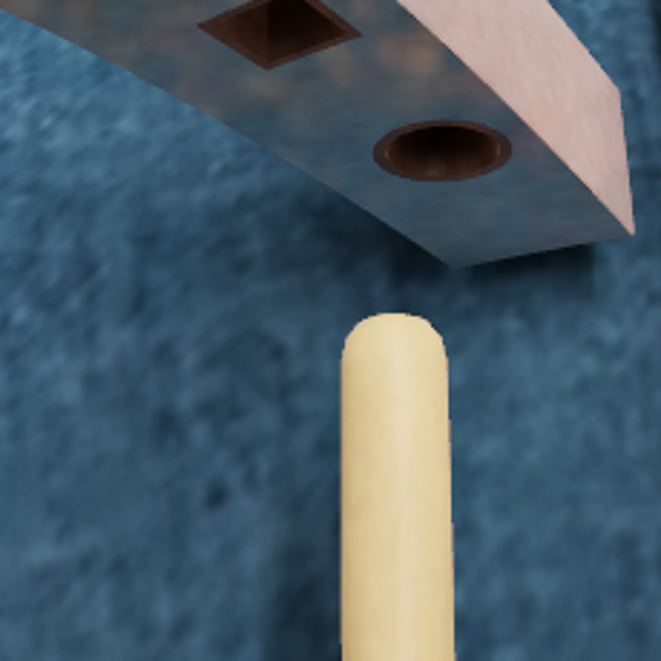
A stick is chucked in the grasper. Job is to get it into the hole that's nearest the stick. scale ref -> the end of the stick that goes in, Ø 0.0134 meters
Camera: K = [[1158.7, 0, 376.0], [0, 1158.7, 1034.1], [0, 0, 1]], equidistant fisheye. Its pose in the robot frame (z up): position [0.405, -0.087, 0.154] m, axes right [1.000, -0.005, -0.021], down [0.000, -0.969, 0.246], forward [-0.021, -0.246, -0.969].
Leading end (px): (393, 319)
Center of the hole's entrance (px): (442, 152)
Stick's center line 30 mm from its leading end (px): (396, 540)
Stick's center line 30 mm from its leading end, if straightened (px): (403, 540)
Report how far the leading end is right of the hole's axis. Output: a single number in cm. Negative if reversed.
-0.77
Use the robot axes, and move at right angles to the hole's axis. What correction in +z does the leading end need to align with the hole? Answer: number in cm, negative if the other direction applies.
-0.86
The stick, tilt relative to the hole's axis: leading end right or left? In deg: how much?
Right, 1°
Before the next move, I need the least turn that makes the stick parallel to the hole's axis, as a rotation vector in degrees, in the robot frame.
[0, 0, 1]
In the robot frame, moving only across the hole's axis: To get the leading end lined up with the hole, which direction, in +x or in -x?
+x
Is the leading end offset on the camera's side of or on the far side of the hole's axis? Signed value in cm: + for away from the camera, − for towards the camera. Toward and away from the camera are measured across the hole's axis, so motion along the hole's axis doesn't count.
-0.88
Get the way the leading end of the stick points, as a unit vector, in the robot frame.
[-0.01, 1.00, -0.01]
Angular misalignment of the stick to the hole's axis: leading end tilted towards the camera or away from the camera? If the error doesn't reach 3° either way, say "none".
none
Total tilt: 2°
